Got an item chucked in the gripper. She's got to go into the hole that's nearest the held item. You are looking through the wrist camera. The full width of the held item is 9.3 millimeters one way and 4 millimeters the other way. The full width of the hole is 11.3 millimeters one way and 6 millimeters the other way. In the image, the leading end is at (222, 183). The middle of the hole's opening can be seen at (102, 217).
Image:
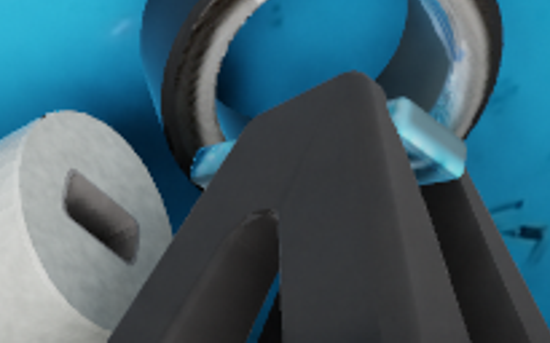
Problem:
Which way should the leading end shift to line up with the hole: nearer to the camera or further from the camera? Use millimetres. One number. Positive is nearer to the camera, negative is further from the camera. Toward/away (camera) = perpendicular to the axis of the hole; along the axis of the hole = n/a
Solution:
-0.4
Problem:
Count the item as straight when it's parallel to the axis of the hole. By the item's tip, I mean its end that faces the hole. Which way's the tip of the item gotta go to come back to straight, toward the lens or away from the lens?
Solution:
Toward
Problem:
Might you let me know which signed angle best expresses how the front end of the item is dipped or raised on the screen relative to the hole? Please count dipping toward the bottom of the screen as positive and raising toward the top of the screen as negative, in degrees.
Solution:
-9°
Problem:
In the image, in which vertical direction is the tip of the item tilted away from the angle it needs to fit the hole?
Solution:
Up
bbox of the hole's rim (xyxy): [62, 167, 138, 266]
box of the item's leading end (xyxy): [183, 145, 258, 221]
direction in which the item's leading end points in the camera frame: [-0.66, 0.30, 0.68]
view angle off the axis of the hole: 55°
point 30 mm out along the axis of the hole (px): (327, 103)
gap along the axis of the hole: 15.5 mm
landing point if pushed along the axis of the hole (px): (109, 239)
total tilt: 23°
